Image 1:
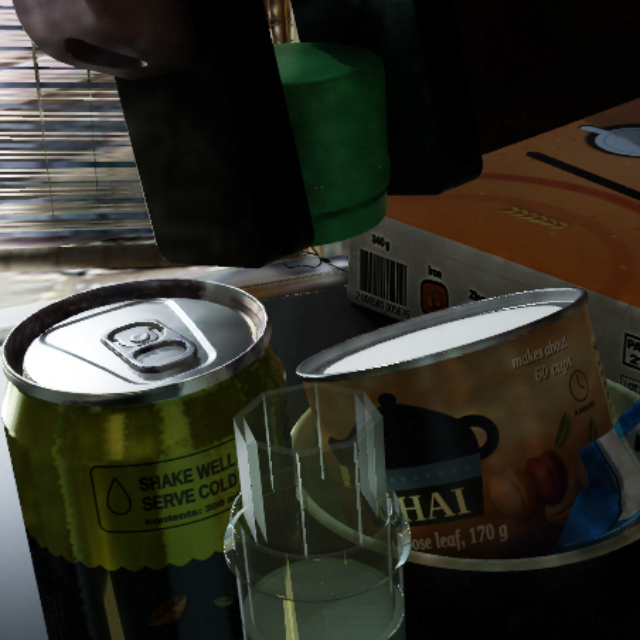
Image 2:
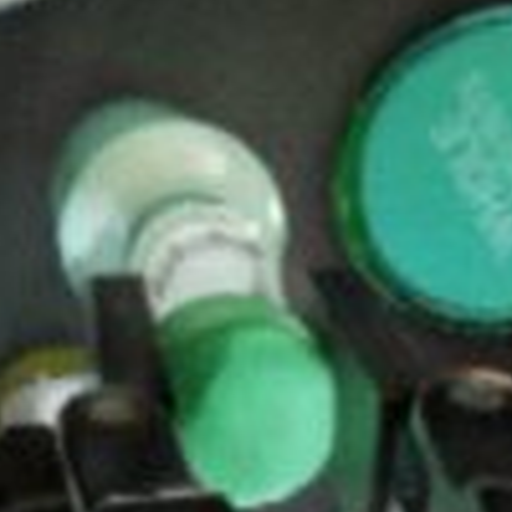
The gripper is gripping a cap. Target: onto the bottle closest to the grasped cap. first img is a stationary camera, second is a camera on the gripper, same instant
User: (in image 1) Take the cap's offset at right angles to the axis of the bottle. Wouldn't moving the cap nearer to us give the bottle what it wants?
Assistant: Yes
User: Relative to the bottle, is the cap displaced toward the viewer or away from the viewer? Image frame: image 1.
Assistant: Away from the viewer
